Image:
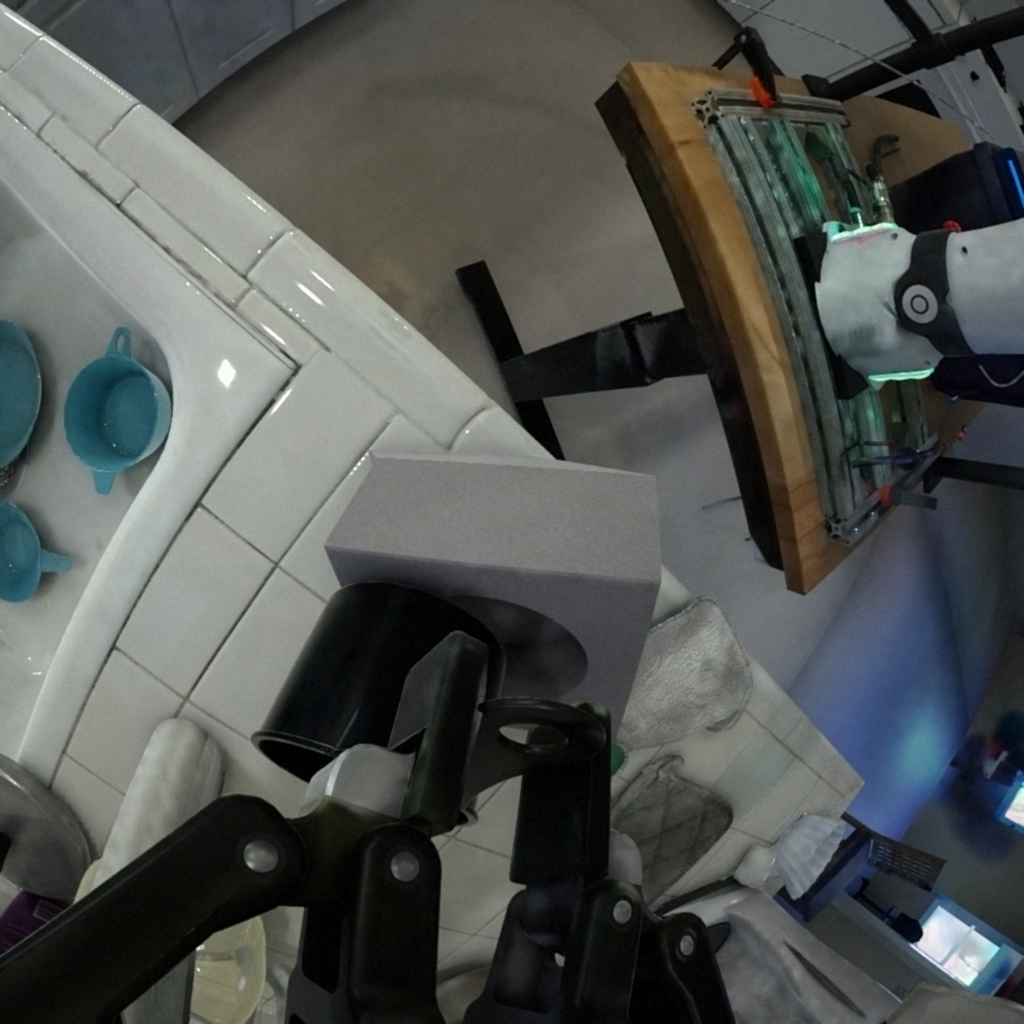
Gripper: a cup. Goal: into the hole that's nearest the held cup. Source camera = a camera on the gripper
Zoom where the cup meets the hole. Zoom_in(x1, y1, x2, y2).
zoom_in(40, 310, 640, 910)
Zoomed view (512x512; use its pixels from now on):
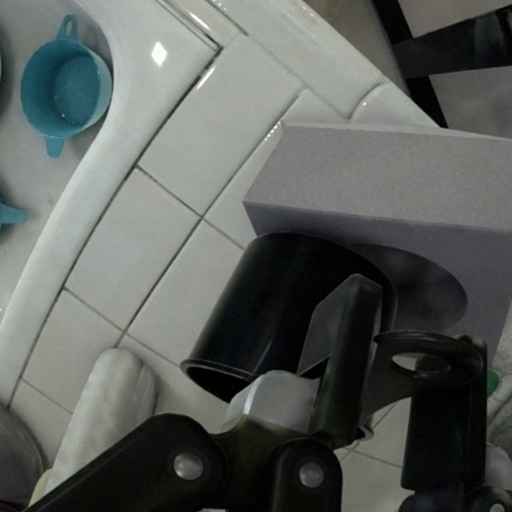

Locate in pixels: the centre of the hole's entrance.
[385, 296]

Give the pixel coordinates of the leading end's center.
[320, 280]

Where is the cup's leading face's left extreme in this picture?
[247, 254]

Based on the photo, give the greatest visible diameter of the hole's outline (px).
165 px

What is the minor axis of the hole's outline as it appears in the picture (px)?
85 px

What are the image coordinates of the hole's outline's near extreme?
[405, 250]

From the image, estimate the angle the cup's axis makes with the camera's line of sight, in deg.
62°

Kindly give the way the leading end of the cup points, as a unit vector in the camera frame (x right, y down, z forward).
[0.20, -0.67, 0.71]

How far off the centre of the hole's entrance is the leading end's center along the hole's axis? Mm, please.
3.7 mm

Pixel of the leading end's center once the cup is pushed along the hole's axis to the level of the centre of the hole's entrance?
[322, 273]

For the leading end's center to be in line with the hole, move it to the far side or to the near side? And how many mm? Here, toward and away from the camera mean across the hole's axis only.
Far side, 3.3 mm

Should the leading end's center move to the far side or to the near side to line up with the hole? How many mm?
Far side, 3.3 mm

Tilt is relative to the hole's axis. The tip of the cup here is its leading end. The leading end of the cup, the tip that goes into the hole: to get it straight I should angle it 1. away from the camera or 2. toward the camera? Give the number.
1

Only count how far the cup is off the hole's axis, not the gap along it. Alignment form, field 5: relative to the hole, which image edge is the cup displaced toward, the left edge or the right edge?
Left edge

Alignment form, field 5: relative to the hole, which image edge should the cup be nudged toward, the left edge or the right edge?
Right edge
